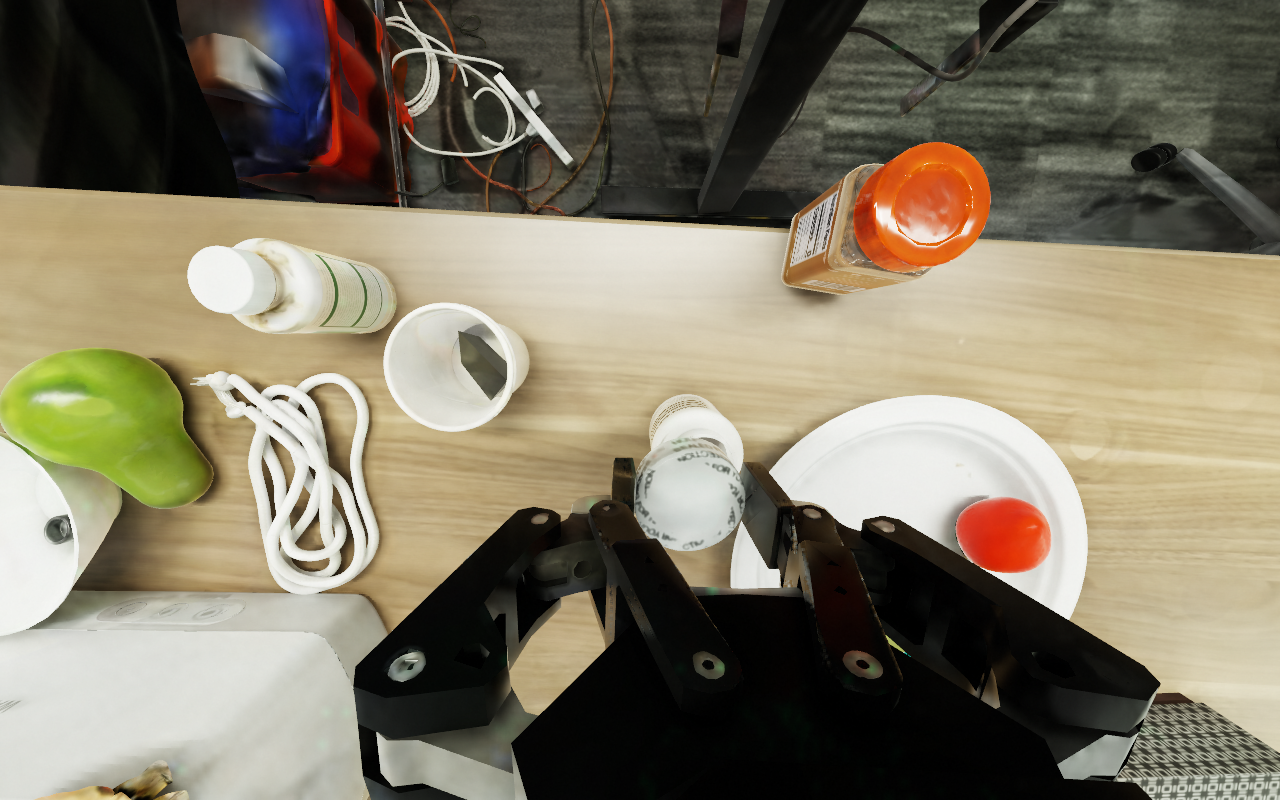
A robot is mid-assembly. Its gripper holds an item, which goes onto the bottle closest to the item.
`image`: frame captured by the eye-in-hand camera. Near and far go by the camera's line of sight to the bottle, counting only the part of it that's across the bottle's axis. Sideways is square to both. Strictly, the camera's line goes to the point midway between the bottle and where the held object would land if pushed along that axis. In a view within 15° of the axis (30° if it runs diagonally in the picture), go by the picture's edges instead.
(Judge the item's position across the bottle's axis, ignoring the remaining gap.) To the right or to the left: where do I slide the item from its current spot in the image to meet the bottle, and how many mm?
To the right, 9.7 mm
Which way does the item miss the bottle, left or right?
left
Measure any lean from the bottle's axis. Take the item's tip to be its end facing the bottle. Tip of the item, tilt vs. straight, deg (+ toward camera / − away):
8°
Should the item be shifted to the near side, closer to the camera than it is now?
No
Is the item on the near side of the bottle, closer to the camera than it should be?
Yes
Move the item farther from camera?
Yes
